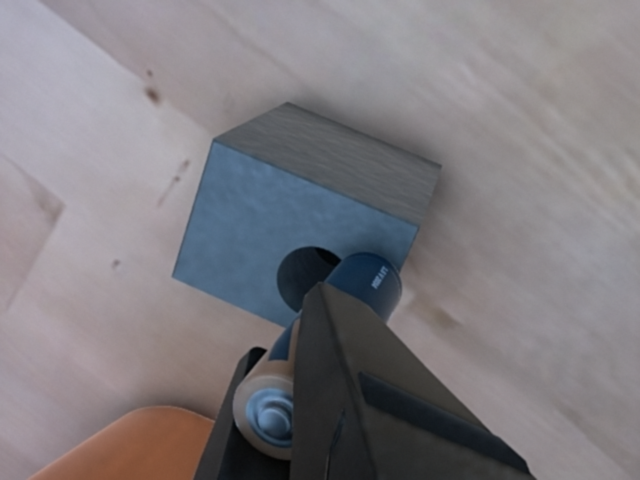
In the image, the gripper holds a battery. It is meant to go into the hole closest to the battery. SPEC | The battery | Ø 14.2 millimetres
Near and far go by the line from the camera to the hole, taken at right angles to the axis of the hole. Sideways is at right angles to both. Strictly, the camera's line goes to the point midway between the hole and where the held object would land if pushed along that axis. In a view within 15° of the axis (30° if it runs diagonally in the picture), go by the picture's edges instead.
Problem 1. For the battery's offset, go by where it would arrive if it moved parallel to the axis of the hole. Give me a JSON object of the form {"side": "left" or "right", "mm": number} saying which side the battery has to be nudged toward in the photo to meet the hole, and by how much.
{"side": "left", "mm": 9.7}

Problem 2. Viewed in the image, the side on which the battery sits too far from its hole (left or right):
Right

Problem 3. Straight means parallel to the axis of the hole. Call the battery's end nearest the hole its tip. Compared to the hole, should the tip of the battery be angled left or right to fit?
Left.

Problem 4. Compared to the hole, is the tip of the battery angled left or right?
Right.

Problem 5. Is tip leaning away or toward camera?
toward

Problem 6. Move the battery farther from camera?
Yes
